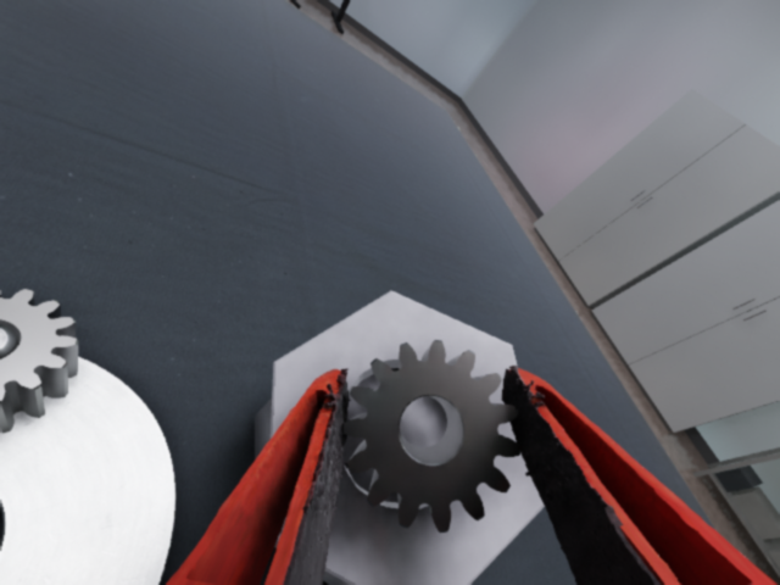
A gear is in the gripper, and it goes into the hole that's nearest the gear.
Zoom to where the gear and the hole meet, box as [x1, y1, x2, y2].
[290, 270, 560, 540]
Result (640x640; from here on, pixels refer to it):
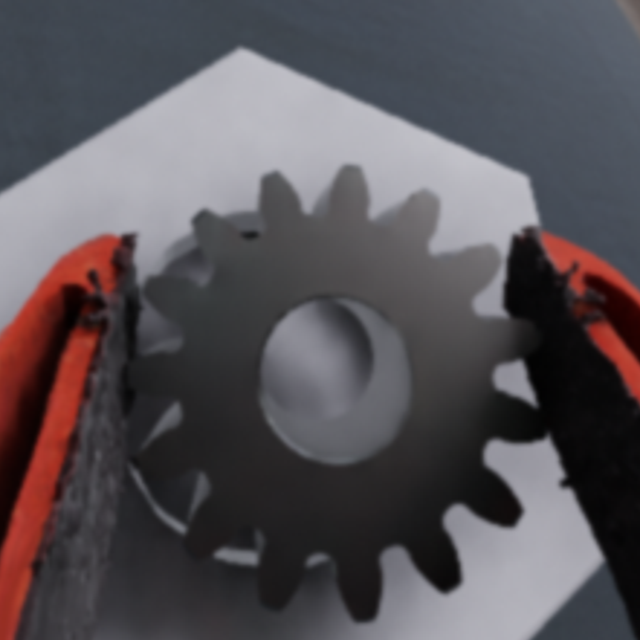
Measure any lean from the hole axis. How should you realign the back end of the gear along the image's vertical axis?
Tilt it up
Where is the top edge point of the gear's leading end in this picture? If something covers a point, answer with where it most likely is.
(310, 191)
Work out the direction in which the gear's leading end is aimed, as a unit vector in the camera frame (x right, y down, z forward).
[0.01, 0.28, 0.96]
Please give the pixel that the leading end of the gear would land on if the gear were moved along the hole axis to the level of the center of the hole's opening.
(306, 360)
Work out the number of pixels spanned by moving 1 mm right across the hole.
7.3
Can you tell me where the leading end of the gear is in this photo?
(314, 356)
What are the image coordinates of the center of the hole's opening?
(277, 373)
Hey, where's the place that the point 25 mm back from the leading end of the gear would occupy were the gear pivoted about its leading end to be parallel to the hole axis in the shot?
(360, 335)
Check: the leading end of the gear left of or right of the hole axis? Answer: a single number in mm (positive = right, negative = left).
4.0
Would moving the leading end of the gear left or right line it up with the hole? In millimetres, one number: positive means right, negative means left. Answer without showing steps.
-4.0
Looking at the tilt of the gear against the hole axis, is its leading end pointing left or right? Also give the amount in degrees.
Right, 6°
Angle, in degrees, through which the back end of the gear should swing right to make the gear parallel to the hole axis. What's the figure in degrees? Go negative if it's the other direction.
6
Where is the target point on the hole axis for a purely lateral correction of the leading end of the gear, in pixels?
(284, 369)
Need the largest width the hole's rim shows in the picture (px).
360 px
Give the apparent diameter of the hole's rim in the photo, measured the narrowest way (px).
328 px
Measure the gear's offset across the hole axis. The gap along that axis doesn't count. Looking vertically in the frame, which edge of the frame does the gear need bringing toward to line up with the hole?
The bottom edge
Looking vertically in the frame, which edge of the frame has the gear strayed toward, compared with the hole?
The top edge
